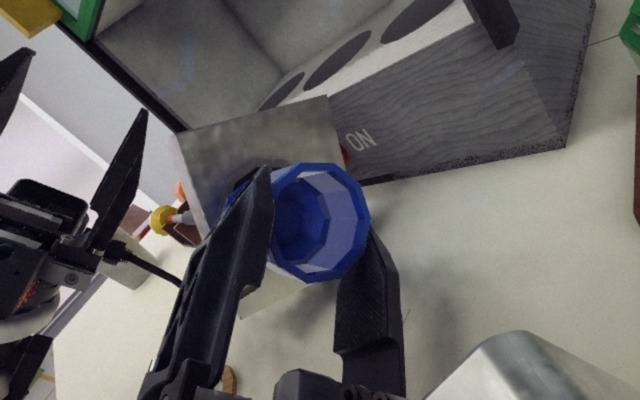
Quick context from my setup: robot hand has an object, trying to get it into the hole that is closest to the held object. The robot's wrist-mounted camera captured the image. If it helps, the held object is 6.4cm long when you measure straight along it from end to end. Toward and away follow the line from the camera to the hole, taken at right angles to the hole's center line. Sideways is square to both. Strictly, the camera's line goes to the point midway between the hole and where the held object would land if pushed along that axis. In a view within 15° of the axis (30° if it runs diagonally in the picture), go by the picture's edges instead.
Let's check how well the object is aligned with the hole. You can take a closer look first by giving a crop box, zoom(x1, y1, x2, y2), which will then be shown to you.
zoom(170, 100, 380, 310)
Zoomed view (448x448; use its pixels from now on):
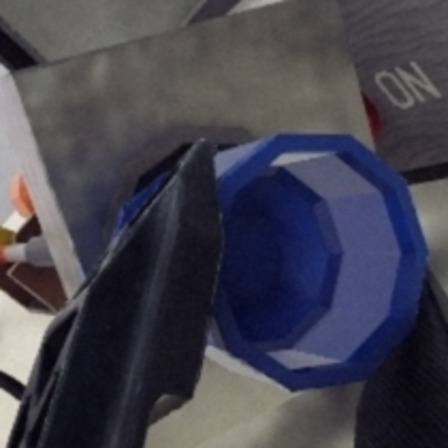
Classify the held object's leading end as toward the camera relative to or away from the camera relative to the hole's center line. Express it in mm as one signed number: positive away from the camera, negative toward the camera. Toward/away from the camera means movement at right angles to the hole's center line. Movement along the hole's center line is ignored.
-3
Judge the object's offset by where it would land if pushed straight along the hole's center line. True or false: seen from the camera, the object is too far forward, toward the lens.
True
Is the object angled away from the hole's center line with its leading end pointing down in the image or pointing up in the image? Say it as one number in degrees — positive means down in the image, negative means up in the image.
8
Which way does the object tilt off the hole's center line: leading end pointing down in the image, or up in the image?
down
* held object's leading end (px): (194, 258)
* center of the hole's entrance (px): (210, 229)
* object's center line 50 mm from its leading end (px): (287, 259)
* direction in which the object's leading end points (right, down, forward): [-0.49, 0.05, 0.87]
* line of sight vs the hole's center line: 22°
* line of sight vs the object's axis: 20°
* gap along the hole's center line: 5 mm
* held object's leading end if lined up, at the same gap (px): (217, 231)
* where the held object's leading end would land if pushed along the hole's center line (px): (188, 255)
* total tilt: 8°
